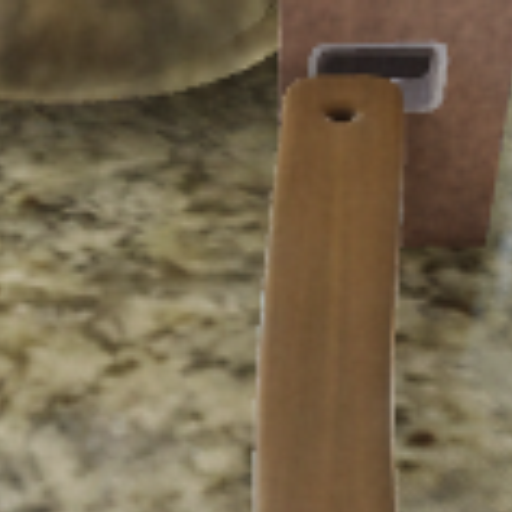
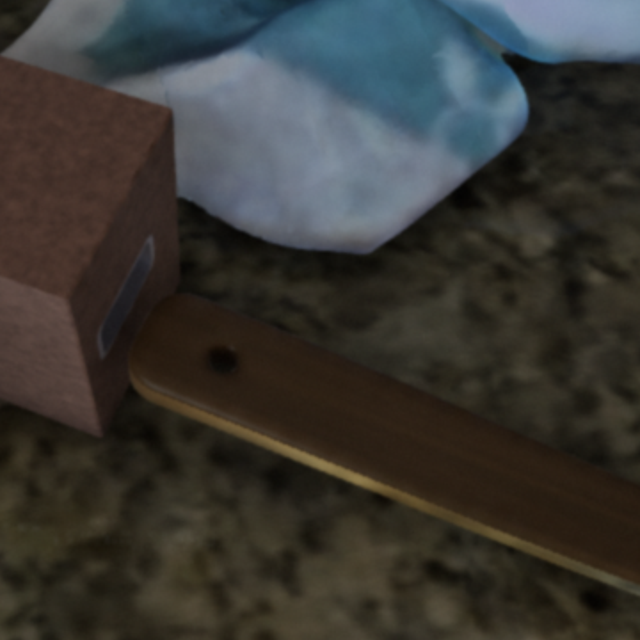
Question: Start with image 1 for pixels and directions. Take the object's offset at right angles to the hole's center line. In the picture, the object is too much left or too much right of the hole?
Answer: Too much left
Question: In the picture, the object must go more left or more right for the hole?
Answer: More right
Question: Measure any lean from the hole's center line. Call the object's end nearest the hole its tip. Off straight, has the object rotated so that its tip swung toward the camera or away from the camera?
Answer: Toward the camera
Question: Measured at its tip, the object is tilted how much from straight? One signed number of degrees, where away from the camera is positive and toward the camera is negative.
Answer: -4°
